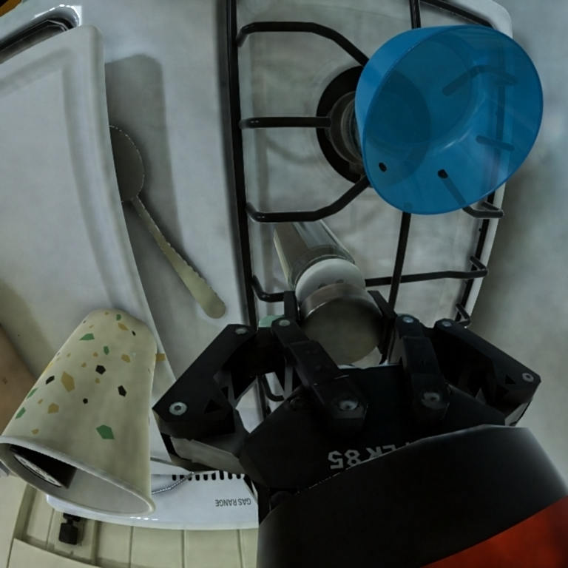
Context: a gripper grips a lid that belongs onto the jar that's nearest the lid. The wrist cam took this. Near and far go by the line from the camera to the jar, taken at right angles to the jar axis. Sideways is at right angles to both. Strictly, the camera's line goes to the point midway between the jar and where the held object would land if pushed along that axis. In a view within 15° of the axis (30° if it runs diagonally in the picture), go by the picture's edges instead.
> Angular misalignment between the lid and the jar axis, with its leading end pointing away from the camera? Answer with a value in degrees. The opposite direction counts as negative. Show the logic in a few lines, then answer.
If it were straight, the lid would be seen about 42° from end-on
It's seen about 36° from end-on
Its back end leans 42 - 36 = 6° toward the camera, so its leading end points away from the camera
=> 6
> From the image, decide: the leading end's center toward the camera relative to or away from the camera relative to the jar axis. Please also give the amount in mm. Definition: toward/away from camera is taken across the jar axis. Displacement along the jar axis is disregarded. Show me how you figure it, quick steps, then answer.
Leading end at (337, 319), jar at (332, 295)
Gap along the axis ≈ 10.2 mm
Pushed straight on, it lands at (331, 308)
Its miss has a component of 10.8 px away from the camera
Scale that way ≈ 1.42 px/mm
Offset = 10.8 / 1.42 = 7.6 mm
=> away, 7.6 mm
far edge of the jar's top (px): (344, 319)
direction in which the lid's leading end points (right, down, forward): [-0.03, -0.46, 0.89]
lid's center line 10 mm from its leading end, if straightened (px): (342, 331)
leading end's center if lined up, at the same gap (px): (338, 306)
